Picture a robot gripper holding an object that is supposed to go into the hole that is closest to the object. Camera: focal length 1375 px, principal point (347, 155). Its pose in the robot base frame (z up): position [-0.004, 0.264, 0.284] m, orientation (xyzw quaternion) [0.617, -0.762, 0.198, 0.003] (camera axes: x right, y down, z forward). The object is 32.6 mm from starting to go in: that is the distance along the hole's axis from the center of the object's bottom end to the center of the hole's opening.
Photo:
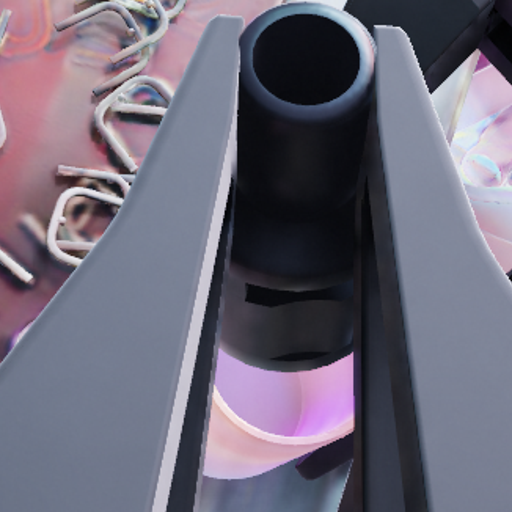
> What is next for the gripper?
Swing the object's tail end 10.1° to the right and 10.2° toward the bottom of the picture, pivoting on its leading end. Shift the object 0.83 cm to the right and 0.33 cm toward the bottom of the picture. Then push it straight in.
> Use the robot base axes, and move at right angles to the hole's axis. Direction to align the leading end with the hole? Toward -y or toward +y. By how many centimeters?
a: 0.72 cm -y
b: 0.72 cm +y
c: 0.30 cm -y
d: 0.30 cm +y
a
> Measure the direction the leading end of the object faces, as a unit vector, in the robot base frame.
[-0.22, -0.13, -0.97]
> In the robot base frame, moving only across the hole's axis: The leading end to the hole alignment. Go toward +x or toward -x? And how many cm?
-x, 0.52 cm
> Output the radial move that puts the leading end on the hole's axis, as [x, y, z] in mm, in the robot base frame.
[-5.2, -7.2, 0.0]
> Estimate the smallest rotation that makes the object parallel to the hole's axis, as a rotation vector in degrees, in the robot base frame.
[7, -12, 0]
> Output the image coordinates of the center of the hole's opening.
(295, 345)
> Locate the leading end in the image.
(287, 274)
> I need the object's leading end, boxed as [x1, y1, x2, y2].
[183, 181, 392, 374]
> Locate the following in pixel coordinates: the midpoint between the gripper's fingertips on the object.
(305, 54)
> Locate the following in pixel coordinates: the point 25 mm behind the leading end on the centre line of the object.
(295, 188)
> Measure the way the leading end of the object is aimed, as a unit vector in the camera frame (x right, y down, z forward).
[-0.07, 0.47, 0.88]
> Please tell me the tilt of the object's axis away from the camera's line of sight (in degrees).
23.3°
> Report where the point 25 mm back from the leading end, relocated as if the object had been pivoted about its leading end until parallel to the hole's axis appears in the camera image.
(334, 226)
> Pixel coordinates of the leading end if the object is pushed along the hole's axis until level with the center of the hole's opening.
(242, 321)
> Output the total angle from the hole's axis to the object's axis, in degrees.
14.5°
